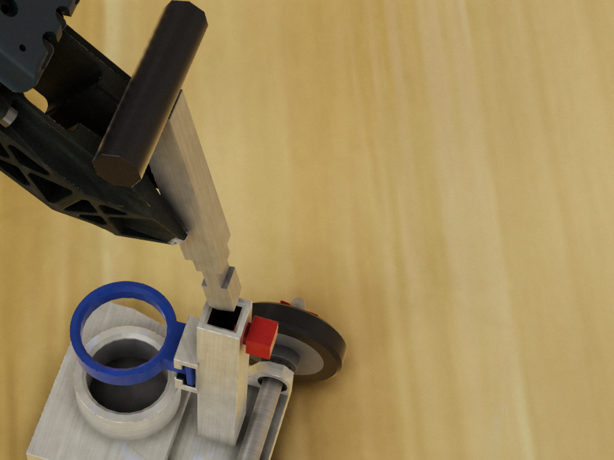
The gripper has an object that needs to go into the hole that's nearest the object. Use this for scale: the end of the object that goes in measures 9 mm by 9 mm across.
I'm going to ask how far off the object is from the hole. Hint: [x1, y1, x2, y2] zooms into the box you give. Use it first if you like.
[190, 250, 290, 350]
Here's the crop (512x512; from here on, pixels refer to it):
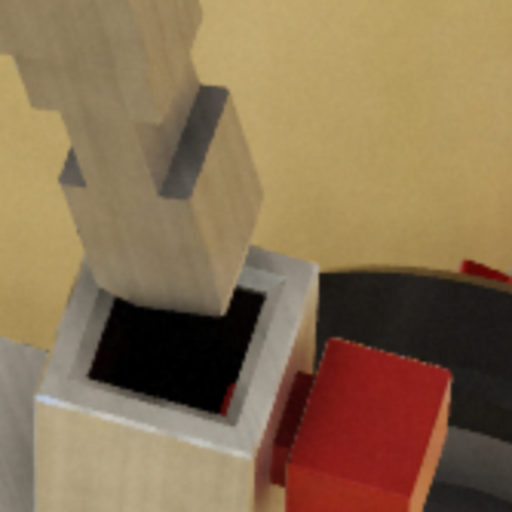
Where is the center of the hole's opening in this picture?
(177, 328)
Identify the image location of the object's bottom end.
(193, 274)
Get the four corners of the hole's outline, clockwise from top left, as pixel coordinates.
(125, 241), (275, 282), (229, 417), (78, 375)
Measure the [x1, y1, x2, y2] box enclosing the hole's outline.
[78, 241, 275, 417]
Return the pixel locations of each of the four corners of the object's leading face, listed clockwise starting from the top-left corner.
(157, 222), (261, 236), (229, 326), (124, 312)
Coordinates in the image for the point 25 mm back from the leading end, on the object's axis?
(110, 39)
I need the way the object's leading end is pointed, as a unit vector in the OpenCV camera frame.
[0.17, 0.62, 0.77]
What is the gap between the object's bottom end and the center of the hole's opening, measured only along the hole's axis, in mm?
2.9 mm
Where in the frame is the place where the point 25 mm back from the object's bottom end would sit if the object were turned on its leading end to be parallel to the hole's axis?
(198, 91)
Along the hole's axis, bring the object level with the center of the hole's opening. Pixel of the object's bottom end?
(192, 294)
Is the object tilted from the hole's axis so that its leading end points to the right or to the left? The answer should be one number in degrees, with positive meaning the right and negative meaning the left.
13
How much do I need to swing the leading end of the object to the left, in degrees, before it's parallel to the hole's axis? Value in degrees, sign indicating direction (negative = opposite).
13
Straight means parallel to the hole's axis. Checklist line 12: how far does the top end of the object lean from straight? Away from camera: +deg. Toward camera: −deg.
9°
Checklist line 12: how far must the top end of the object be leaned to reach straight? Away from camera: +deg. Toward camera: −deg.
-9°
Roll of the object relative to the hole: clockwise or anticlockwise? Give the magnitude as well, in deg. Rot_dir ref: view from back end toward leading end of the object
0 degrees
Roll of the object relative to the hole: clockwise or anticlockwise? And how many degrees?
0 degrees
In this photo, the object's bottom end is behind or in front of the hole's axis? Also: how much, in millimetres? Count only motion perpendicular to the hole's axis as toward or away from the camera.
behind, 2.5 mm
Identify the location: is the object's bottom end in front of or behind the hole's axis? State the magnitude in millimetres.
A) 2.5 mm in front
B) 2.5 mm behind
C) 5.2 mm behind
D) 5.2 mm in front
B
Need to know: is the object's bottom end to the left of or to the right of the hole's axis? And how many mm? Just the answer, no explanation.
right, 0.9 mm
